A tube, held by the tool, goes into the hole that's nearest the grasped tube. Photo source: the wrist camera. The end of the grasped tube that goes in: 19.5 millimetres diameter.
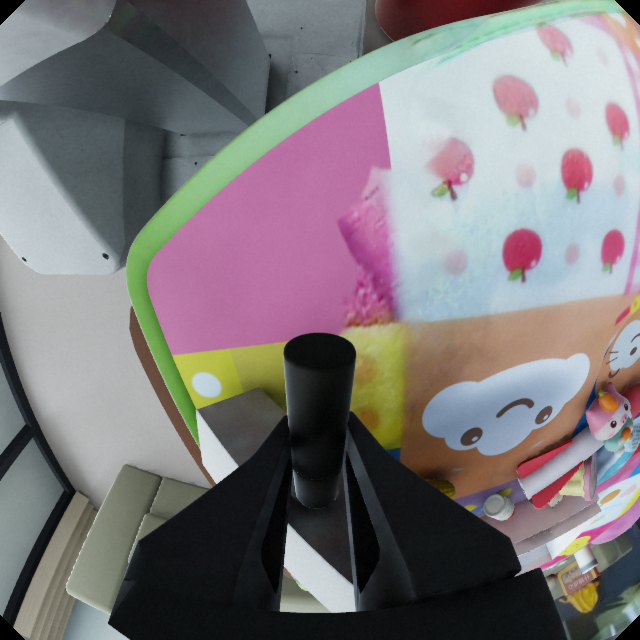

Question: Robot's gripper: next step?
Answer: Tilt the tube's rear end 9° right and 2° farther from the camera, pivoting on its leading end. Move the tube 2.0 mm left and 4.8 mm farther from the camera. Then push it straight in.

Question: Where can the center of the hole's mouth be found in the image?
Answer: (313, 485)

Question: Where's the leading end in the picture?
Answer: (316, 492)

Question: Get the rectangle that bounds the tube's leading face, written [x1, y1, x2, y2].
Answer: [295, 476, 336, 509]

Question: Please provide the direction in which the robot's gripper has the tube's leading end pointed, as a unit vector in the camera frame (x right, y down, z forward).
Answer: [-0.02, 0.90, 0.43]

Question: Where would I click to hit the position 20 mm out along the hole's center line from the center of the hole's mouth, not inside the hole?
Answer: (321, 460)

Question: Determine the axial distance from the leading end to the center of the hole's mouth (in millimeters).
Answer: 2.3 mm

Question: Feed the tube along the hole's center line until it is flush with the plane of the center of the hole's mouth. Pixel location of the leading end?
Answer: (315, 494)

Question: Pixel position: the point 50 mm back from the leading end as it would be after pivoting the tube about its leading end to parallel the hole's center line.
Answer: (342, 414)
